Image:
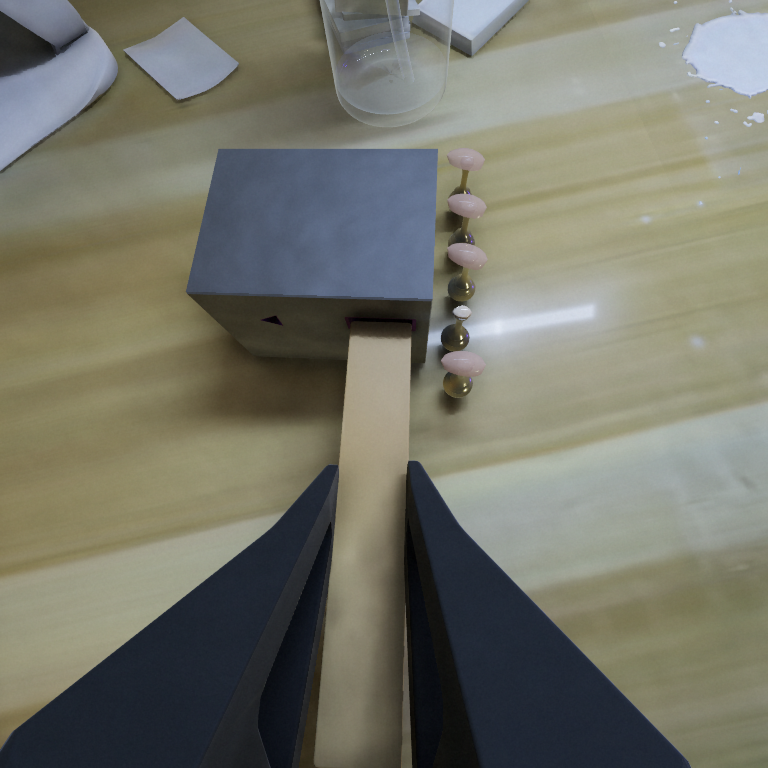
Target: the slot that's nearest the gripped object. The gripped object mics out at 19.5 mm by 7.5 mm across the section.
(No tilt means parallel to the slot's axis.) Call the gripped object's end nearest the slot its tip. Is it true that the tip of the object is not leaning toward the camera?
Yes
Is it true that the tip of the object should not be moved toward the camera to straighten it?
No
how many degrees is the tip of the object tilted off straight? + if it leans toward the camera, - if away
-5°
